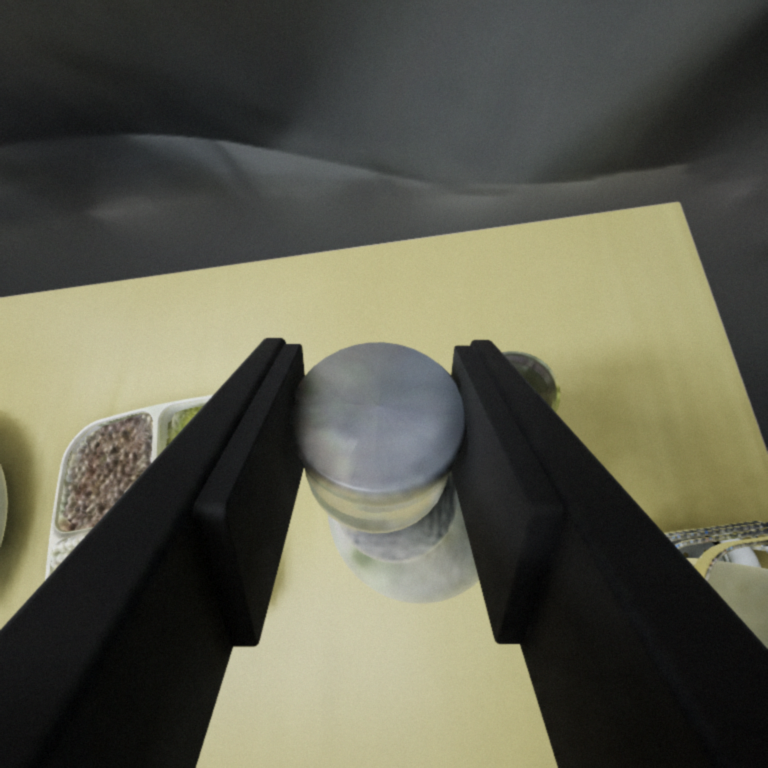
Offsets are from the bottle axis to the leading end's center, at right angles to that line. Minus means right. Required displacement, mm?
-2.6 mm

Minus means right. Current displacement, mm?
2.6 mm

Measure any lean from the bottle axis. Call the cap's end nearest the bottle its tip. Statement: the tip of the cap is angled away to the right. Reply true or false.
false

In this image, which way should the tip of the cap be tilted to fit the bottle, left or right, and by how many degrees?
Right, 10 degrees

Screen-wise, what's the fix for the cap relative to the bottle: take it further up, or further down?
Take it further down on the screen.

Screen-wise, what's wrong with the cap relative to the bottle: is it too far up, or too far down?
It's too far up on the screen.

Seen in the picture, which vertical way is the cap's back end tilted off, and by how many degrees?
Up, 16°
